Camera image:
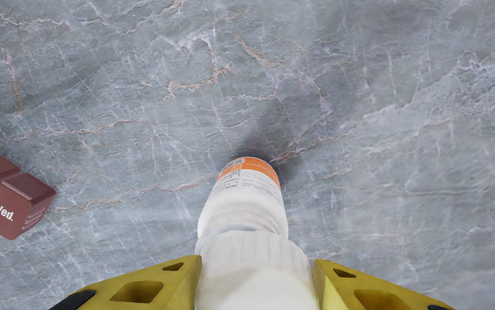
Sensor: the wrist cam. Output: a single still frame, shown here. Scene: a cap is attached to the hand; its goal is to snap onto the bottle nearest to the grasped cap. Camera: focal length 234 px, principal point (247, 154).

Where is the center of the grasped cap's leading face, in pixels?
(256, 275)

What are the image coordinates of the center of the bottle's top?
(238, 265)

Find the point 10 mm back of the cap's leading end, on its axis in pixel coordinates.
(256, 299)

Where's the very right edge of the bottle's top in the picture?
(284, 269)

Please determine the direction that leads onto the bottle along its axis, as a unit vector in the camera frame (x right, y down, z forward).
[0.05, -0.28, 0.96]

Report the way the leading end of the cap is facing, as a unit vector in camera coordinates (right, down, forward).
[0.05, -0.35, 0.94]

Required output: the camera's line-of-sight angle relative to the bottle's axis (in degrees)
42

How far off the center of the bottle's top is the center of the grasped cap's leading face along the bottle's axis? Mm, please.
2 mm

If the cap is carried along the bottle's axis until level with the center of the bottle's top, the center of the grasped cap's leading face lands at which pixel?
(256, 270)

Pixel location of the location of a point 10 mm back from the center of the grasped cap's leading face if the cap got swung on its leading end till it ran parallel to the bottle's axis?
(256, 297)

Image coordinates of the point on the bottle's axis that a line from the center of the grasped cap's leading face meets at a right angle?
(237, 269)

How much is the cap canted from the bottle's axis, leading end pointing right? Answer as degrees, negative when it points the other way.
0

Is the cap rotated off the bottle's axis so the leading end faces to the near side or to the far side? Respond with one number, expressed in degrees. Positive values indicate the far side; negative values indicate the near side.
-4

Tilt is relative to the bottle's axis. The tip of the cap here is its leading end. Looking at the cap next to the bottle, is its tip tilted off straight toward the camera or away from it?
Its tip is tilted off toward the camera.

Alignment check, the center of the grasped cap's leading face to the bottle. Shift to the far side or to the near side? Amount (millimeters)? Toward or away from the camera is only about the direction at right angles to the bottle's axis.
2 mm to the near side

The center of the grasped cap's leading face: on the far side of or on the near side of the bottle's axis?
far side
